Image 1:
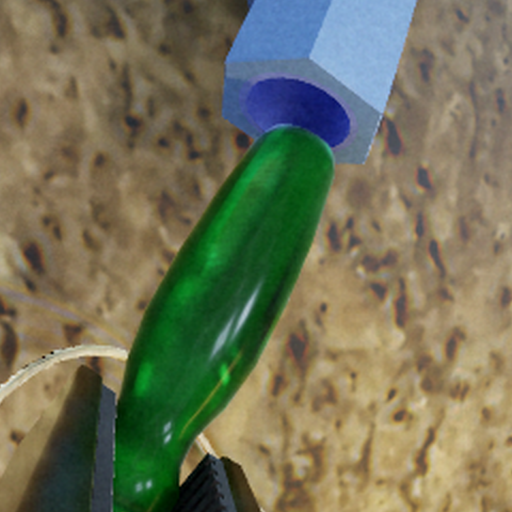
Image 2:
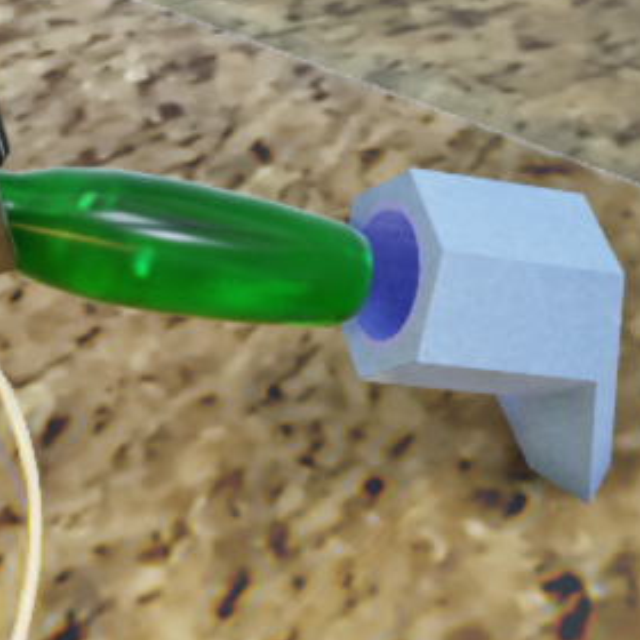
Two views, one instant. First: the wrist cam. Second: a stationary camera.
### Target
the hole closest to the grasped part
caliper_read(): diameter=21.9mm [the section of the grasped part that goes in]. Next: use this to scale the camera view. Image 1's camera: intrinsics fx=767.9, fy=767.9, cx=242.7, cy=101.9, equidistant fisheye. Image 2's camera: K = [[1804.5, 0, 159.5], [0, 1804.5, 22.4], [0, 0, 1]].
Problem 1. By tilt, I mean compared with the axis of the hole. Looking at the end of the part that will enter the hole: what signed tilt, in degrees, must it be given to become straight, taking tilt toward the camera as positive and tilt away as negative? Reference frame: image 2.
-5°
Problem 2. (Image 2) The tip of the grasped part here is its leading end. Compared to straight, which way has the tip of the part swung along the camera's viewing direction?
Toward the camera
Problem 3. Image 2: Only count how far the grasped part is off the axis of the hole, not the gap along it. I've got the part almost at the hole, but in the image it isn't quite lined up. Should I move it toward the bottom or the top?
top
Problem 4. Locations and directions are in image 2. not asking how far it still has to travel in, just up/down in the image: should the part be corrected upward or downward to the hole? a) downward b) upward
b
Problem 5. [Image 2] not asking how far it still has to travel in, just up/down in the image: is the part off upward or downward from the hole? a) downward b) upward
a
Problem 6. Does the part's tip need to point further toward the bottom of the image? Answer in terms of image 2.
No
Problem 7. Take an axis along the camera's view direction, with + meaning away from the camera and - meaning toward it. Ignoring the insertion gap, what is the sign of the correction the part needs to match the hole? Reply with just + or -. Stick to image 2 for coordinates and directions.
+
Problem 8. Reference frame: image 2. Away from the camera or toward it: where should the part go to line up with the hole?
Away from it
